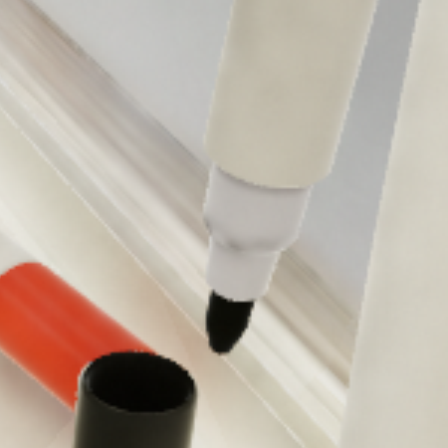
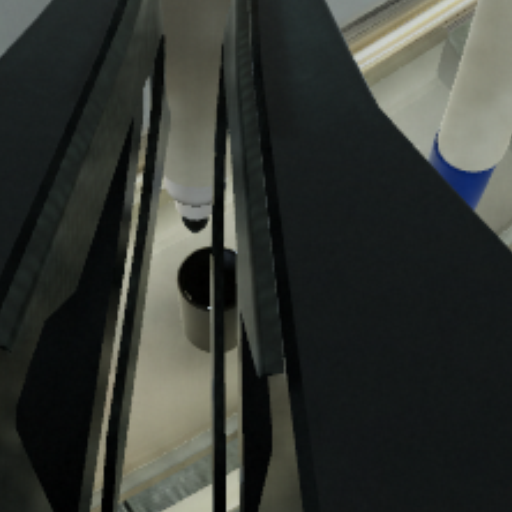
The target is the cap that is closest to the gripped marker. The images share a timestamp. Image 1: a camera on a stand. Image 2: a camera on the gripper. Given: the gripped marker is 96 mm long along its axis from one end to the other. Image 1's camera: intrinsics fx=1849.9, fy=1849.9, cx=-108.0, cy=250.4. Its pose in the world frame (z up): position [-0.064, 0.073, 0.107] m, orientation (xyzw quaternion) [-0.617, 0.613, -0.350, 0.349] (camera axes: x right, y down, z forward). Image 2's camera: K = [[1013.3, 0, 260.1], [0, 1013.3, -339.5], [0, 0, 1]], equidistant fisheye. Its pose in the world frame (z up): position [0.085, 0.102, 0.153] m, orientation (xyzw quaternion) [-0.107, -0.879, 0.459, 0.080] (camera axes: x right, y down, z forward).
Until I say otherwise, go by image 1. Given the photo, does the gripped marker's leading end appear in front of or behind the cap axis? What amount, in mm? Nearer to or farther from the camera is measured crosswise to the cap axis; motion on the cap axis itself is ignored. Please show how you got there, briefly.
Image 1: leading end at (219, 352), cap at (138, 382)
Image 2: leading end at (195, 229), cap at (215, 277)
Let g be the gap along the axis, d the offset away from image 1's camera, and s the offset to the right in image 1
s ≈ 6.8 mm
In image 1 it looks 3.4 mm out along the axis: 0.83 g + 0.56 d - 0.01 s = 3.4
In image 2 it looks -2.9 mm across the axis (right is positive): -1.0 d - 0.07 s = -2.9
Solving: g = 2.5 mm, d = 2.4 mm
Final answer: 2.4 mm behind

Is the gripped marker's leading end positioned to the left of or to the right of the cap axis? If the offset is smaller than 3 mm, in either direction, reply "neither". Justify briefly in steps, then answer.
Leading end at (219, 352), cap at (138, 382)
Gap along the axis ≈ 2.6 mm
Pushed straight in, it lands at (216, 376)
Its miss has a component of 76.8 px to the right
Scale that way ≈ 11.3 px/mm
Offset = 76.8 / 11.3 = 6.8 mm
Final answer: Right

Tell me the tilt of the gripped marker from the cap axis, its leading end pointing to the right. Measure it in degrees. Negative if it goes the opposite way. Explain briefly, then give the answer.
Leading end at (219, 352)
30 mm back along its center line: (292, 50)
If it were straight, that would be at (254, 43)
The difference has a component of 38.4 px to the right
At about 12.62 px/mm, that's 38.4 / 12.62 = 3.0 mm
Its rear end leans asin(3.0 / 30) = 6° that way, so its leading end points to the left
Final answer: -6

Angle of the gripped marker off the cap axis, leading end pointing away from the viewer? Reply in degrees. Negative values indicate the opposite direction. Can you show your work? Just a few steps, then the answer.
If it were straight, the gripped marker would be seen about 57° from end-on
It's seen about 56° from end-on
Its rear end leans 57 - 56 = 1° toward the viewer, so its leading end points away from the viewer
Final answer: 1
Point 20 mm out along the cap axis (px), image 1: (156, 186)
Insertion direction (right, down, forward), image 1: [0.00, 0.86, 0.51]
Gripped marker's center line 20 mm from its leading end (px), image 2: (195, 154)
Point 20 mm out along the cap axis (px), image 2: (216, 223)
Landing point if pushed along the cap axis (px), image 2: (195, 235)
